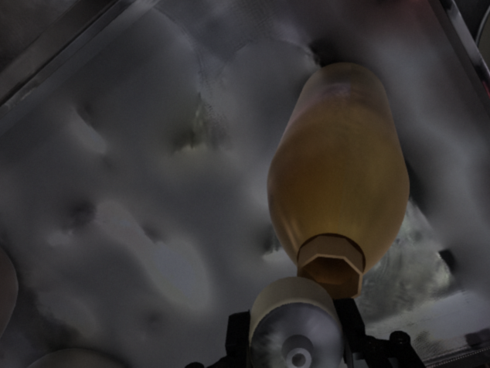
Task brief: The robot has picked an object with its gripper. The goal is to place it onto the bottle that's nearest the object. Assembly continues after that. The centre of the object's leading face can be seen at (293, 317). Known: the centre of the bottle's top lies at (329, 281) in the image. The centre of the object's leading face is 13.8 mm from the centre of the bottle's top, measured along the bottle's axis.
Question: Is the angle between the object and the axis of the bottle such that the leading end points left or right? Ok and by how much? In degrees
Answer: left, 9°
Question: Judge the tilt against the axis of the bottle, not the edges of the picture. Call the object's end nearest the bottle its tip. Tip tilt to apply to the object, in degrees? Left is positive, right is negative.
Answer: -9°
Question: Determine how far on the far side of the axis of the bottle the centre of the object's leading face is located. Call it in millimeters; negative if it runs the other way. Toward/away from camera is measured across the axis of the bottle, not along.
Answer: 10
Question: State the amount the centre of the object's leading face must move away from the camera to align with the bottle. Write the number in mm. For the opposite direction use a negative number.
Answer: -10
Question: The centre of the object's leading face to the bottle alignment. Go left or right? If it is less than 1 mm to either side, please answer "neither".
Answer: right
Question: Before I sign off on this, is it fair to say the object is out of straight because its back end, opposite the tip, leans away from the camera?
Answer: No
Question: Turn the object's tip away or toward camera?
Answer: toward
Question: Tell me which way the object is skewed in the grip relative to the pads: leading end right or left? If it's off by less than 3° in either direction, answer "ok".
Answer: ok
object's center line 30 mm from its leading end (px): (298, 358)
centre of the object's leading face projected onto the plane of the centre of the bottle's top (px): (297, 293)
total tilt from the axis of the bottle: 24°
